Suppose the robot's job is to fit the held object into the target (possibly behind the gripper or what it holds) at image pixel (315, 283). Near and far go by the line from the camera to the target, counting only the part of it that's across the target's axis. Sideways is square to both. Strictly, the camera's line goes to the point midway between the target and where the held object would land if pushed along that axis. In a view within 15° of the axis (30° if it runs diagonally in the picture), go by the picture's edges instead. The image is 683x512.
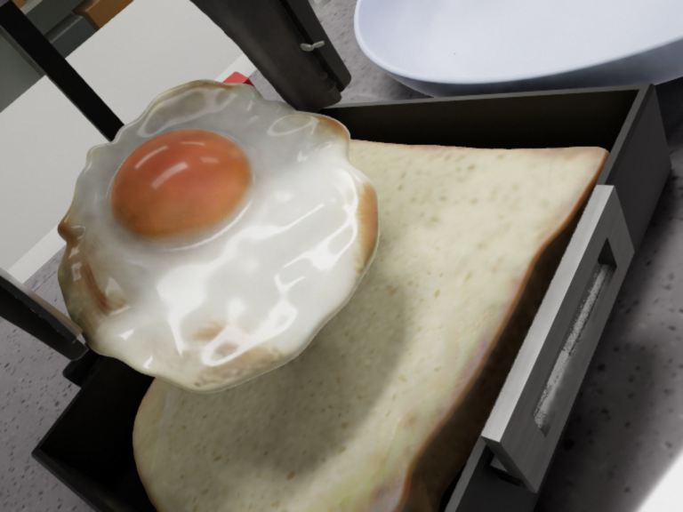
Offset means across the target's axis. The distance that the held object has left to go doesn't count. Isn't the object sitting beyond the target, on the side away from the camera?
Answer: Yes
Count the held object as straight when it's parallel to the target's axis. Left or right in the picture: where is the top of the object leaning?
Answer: Right
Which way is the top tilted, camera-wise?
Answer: Toward the camera.
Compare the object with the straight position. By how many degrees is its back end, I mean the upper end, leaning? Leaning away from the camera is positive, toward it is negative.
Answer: -16°
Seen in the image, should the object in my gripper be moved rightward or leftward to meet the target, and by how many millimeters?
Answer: Rightward, 10.5 mm
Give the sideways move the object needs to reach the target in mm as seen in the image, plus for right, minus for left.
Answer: +10.5 mm
